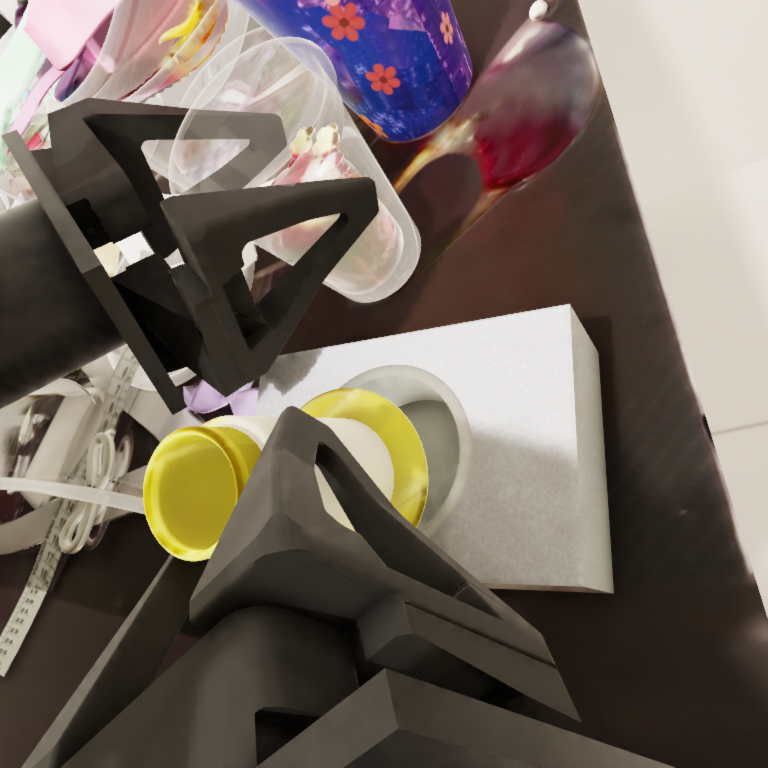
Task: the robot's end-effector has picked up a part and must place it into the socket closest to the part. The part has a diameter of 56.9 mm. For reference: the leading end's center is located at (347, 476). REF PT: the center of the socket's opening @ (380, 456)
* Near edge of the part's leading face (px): (425, 506)
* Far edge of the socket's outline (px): (318, 432)
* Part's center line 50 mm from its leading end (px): (243, 487)
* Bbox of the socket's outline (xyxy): [310, 376, 459, 543]
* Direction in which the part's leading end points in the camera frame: [0.47, 0.08, 0.88]
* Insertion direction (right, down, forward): [0.49, 0.32, 0.81]
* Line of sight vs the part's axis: 31.4°
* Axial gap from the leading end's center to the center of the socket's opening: 14 mm
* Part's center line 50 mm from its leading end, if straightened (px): (242, 438)
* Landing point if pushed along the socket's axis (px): (370, 484)
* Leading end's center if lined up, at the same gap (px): (358, 446)

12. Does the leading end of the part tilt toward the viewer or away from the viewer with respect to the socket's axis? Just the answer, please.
Away

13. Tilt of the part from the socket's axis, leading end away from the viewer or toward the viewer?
Away

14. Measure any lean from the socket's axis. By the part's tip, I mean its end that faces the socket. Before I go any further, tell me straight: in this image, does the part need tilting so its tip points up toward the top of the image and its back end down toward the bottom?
No
